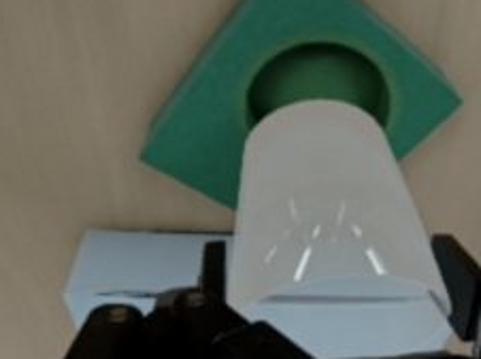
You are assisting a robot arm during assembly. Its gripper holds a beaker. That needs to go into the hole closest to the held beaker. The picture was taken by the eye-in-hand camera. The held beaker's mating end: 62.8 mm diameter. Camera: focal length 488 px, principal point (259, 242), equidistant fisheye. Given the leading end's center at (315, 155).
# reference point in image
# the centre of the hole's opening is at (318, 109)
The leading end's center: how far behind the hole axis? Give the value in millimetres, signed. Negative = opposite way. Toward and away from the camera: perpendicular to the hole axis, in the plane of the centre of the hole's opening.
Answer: 7.5
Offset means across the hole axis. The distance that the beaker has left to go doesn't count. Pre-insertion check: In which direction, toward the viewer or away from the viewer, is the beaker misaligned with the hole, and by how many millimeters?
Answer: Away from the viewer, 7.5 mm
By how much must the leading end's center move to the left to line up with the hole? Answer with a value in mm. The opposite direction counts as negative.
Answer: -4.9
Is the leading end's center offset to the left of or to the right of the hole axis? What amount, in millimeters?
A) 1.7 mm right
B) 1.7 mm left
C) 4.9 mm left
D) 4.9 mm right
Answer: C
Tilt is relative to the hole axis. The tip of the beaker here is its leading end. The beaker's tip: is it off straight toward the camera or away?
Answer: Toward, by 10°.
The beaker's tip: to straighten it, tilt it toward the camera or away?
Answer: Away, by 10°.
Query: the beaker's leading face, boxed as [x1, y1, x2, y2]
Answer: [242, 98, 386, 202]
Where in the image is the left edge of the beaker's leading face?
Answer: (244, 167)
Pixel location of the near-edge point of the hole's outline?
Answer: (305, 42)
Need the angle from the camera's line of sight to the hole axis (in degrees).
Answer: 30
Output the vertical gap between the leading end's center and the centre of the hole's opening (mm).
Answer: 24.5
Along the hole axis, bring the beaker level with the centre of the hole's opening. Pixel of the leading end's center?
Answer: (310, 125)
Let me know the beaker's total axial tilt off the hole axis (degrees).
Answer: 10
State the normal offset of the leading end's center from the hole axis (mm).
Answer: 8.9
